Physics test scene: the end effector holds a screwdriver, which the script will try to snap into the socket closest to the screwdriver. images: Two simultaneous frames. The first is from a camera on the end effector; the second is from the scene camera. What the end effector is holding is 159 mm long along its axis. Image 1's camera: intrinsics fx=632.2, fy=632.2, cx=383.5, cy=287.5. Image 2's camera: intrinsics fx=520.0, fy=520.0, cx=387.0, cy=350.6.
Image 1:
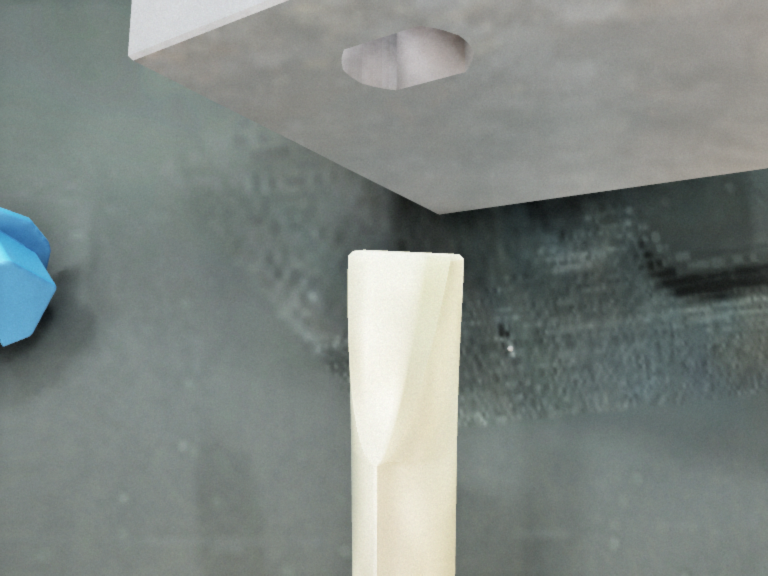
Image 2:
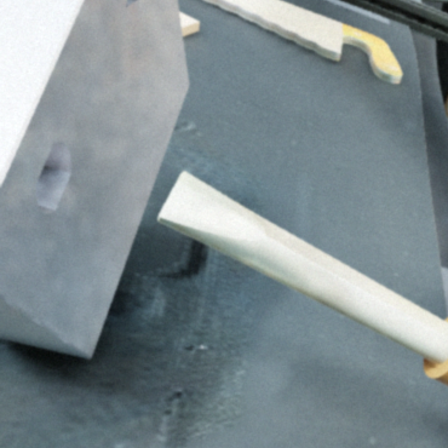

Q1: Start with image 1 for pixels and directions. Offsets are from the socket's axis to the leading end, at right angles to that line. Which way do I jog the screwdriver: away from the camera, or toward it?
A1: away

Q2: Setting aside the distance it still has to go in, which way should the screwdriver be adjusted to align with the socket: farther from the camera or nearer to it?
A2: Farther

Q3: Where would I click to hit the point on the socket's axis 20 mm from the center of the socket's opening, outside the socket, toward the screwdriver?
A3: (405,230)

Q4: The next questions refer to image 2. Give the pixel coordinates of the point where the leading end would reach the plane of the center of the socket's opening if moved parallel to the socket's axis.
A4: (51,159)

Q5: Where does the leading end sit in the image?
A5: (169,195)

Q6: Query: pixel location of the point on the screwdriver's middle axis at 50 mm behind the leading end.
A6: (364,301)

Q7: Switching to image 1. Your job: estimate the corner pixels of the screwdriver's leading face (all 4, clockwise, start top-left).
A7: (345,251), (363,249), (466,253), (451,256)

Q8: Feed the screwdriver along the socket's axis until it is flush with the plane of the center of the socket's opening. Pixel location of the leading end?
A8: (405,40)

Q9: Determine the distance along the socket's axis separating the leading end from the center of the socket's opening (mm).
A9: 23.4 mm

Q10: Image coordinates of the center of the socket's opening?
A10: (406,61)

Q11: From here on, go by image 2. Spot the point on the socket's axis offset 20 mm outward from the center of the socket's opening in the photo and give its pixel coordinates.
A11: (153,207)

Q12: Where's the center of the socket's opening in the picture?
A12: (54,178)

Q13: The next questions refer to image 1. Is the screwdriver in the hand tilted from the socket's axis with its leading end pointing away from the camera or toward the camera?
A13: toward

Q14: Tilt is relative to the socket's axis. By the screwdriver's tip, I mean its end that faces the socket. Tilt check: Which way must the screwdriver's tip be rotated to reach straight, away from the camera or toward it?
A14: The tip must be rotated 16° away from the camera.

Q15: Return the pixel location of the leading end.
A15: (404,252)
